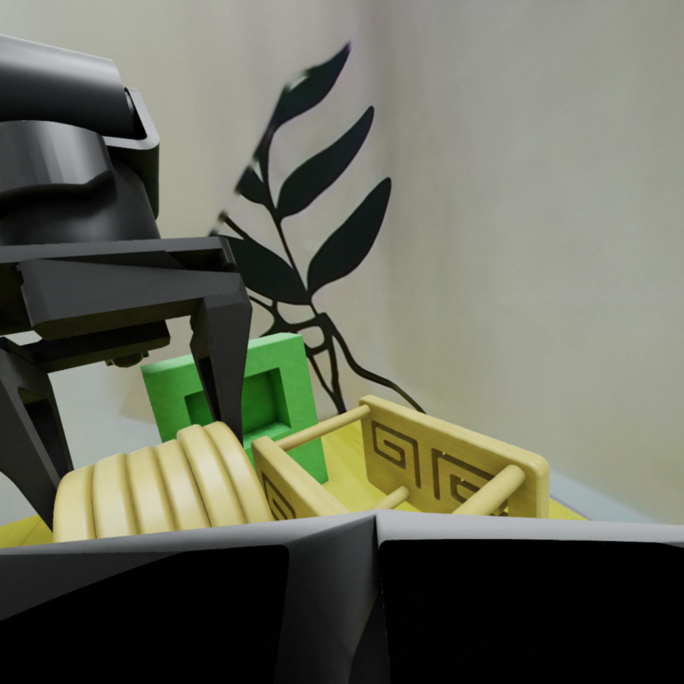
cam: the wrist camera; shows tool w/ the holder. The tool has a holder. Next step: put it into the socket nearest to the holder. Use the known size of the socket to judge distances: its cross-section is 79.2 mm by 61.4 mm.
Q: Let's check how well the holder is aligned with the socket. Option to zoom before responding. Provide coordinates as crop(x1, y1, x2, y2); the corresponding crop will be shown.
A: crop(110, 280, 440, 610)
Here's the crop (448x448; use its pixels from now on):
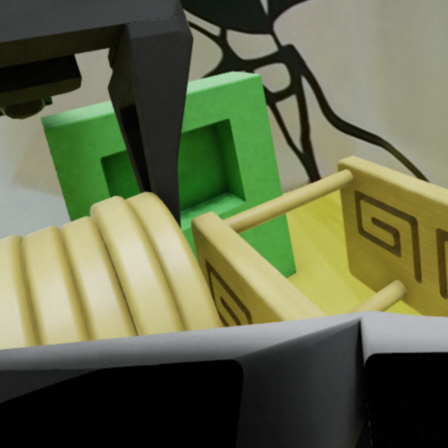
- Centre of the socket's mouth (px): (180,182)
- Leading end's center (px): (287,245)
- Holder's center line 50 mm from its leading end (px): (364,305)
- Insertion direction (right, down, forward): [-0.58, -0.07, 0.81]
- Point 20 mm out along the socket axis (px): (191,191)
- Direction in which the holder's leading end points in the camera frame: [-0.58, -0.09, 0.81]
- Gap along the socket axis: 104.8 mm
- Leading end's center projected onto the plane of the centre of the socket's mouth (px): (201,182)

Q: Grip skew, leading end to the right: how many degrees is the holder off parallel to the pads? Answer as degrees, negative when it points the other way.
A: -41

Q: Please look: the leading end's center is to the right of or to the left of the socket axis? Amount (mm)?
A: Right, 13.2 mm

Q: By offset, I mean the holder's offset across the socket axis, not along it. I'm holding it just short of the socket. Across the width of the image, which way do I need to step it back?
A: To the left.

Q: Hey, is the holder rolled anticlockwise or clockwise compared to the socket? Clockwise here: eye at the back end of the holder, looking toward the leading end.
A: Clockwise
